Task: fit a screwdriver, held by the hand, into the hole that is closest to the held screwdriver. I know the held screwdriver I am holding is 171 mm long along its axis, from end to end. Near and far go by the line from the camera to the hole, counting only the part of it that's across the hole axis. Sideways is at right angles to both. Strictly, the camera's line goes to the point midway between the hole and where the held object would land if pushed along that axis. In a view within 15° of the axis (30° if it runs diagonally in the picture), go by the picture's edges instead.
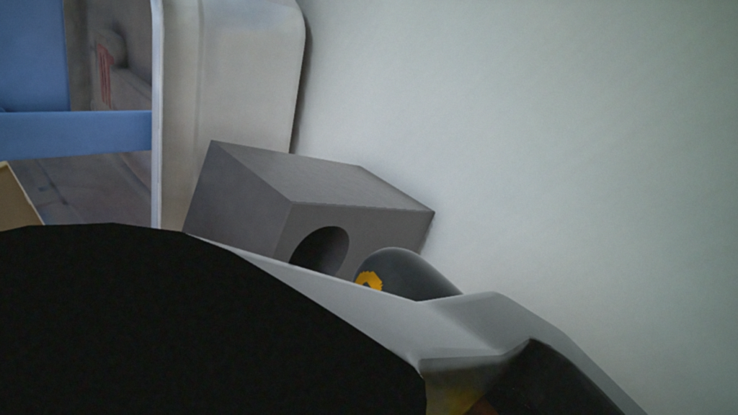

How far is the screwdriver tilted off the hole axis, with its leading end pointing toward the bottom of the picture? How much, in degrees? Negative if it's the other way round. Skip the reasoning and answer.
-10
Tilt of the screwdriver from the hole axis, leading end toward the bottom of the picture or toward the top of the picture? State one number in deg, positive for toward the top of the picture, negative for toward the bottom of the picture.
10
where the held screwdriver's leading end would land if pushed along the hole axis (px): (309, 216)
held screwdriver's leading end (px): (376, 268)
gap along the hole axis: 21.0 mm
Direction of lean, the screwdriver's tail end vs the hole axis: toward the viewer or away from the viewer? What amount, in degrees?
6° toward
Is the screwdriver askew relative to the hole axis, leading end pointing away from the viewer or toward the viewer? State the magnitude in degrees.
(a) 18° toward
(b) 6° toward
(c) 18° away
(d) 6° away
d
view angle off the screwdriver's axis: 54°
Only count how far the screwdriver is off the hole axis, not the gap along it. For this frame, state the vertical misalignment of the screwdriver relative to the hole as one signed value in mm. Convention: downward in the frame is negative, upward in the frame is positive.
+6.3 mm
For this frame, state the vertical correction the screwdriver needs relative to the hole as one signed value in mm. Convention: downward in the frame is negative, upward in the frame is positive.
-6.3 mm
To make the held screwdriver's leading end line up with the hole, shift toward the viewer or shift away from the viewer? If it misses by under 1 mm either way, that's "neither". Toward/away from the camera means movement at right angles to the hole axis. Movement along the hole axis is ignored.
away
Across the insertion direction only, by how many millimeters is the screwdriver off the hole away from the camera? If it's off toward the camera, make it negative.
-12.9 mm
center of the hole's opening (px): (318, 259)
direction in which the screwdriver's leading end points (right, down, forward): [-0.52, -0.54, 0.67]
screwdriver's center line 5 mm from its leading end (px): (390, 284)
